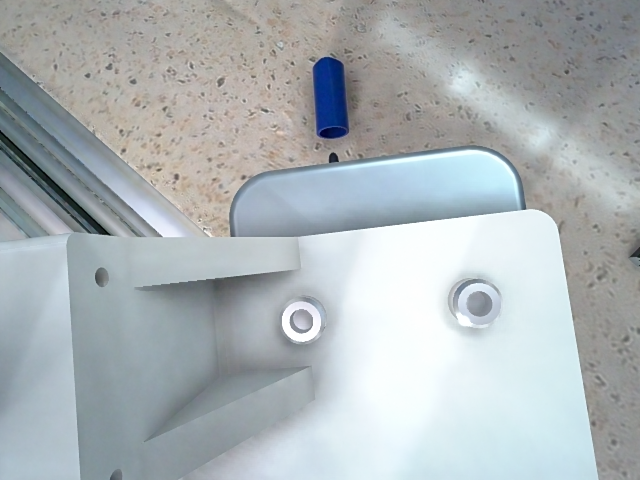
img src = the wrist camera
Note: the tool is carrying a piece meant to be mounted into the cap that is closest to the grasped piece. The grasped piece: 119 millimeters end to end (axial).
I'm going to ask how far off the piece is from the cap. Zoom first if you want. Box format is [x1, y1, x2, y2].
[280, 80, 380, 180]
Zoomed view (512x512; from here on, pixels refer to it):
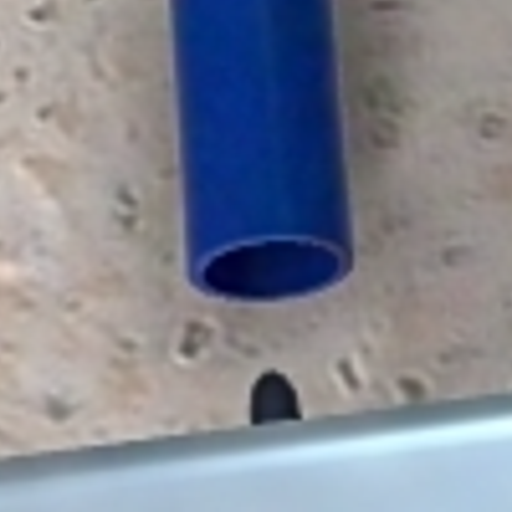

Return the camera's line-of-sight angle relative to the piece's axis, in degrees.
74 degrees

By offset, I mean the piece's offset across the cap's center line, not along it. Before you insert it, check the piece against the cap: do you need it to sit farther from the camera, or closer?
Farther

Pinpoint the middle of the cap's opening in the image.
(270,270)

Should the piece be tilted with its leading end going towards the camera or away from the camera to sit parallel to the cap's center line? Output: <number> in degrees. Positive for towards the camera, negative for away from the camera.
-4

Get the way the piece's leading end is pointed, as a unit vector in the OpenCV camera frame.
[-0.09, -0.99, 0.04]

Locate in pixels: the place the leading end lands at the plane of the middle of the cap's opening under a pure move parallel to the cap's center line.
(260,233)

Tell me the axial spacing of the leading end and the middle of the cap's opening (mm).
12.3 mm

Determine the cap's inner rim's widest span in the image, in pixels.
137 px

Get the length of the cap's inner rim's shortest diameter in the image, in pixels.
54 px

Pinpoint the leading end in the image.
(270,370)

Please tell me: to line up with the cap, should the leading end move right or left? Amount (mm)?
right, 0.7 mm
